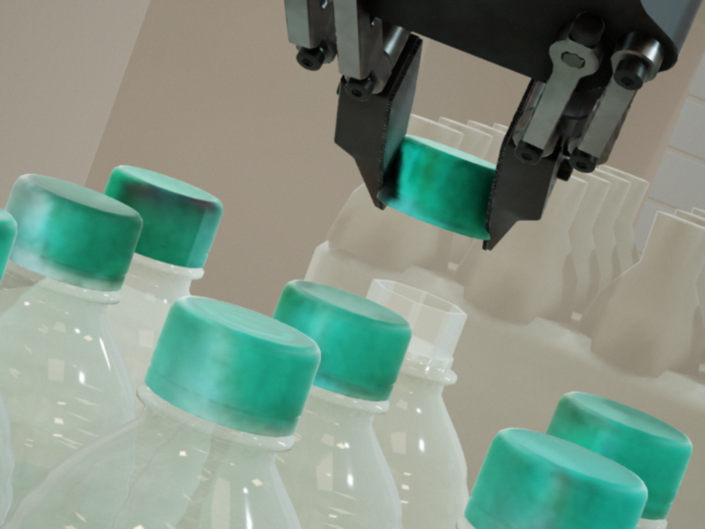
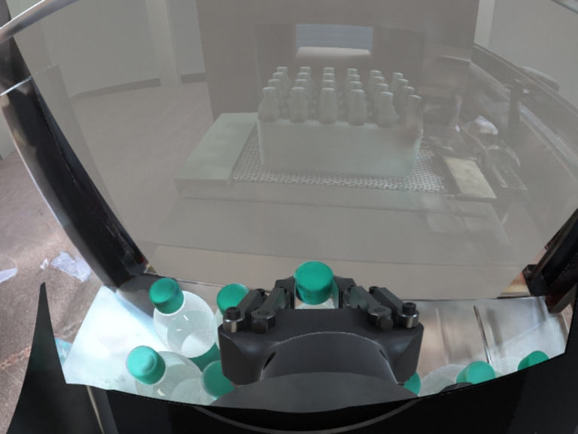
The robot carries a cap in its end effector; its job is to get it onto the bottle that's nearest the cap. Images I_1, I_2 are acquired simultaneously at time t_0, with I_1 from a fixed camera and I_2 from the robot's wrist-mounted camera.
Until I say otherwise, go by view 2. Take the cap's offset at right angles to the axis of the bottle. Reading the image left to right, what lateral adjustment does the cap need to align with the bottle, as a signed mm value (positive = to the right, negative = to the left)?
+5 mm

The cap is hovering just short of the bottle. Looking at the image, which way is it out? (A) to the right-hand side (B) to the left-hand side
B

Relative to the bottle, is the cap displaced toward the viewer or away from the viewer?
Away from the viewer

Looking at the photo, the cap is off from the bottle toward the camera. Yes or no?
No

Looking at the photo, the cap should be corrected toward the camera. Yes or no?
Yes
